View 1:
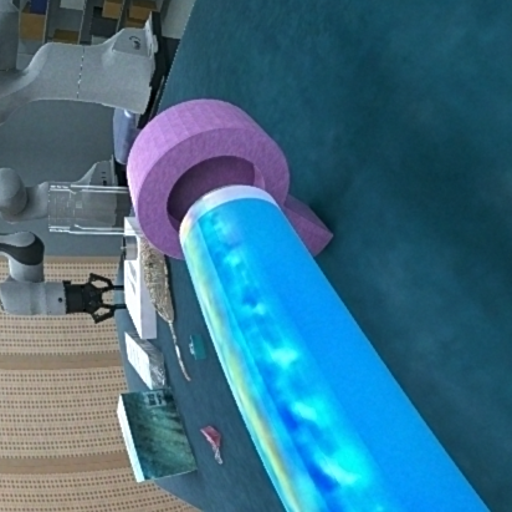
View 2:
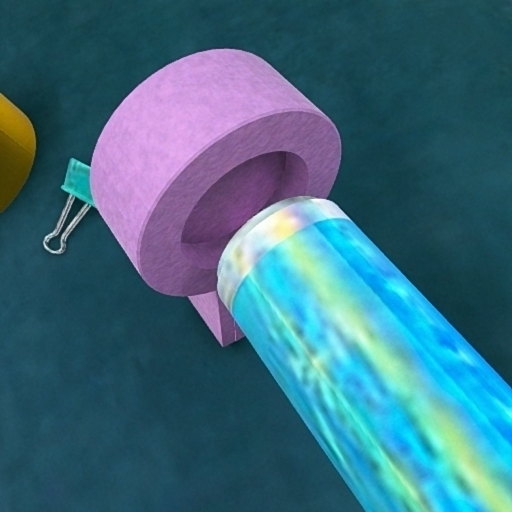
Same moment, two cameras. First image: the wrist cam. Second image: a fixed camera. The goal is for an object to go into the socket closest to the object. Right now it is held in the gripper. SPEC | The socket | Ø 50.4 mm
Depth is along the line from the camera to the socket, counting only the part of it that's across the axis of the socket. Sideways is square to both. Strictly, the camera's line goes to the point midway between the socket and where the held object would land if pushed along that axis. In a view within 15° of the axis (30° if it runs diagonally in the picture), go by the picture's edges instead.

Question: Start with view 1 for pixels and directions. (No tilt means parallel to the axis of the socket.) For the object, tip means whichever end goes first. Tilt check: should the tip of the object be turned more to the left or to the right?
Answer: left
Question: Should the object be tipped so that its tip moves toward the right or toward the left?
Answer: Its tip should move toward the left.
